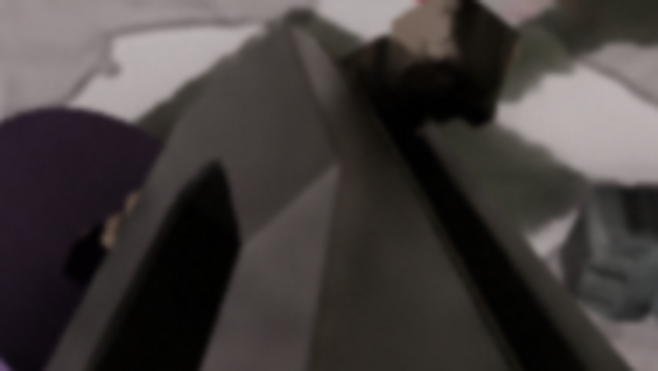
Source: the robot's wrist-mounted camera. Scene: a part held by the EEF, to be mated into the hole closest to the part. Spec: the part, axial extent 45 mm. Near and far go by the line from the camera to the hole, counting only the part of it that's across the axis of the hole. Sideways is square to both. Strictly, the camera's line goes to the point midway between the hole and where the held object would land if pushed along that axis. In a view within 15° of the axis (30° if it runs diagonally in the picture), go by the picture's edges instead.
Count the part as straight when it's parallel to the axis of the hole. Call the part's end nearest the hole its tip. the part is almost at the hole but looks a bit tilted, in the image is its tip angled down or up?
its tip is angled up.
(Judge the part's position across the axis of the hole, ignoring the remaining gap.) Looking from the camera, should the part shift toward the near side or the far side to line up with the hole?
Near side
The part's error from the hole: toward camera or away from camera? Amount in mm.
Away from camera, 3.0 mm.
